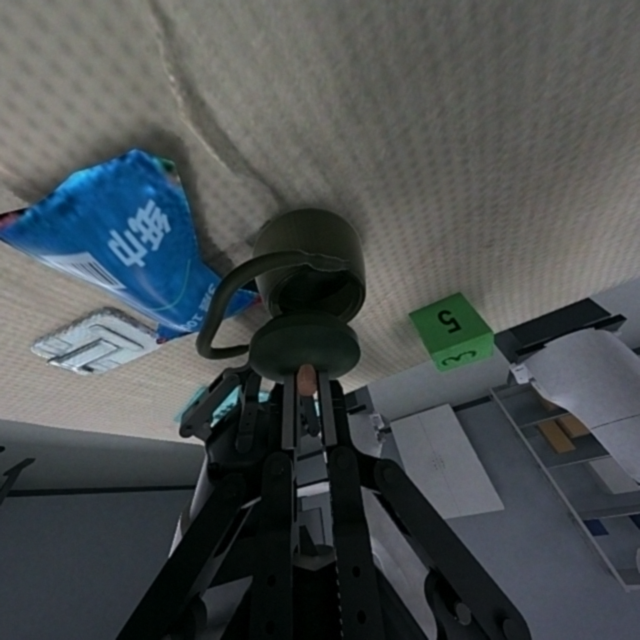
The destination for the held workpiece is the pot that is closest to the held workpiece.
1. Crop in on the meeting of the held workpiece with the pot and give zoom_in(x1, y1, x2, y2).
zoom_in(170, 200, 410, 440)
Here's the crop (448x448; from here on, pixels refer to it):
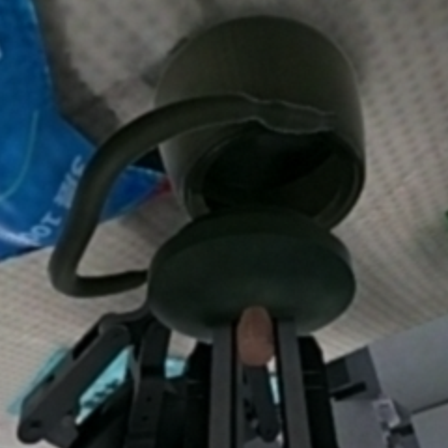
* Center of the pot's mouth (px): [275, 197]
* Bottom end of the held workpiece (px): [252, 261]
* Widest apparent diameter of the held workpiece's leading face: 167 px
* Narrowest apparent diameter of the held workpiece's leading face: 100 px
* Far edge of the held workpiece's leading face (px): [261, 303]
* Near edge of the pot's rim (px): [266, 128]
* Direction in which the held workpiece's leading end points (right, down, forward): [-0.08, -0.75, 0.66]
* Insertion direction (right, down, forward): [-0.16, -0.75, 0.64]
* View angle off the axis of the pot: 46.2°
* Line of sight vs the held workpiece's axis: 53.7°
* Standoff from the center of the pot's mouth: 34.6 mm
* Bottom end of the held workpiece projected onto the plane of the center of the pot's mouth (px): [242, 190]

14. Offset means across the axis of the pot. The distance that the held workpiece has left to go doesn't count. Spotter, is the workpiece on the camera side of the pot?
Yes

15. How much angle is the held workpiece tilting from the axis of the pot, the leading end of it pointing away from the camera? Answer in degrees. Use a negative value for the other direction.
0.9

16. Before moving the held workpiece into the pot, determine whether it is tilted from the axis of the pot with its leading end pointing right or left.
Right
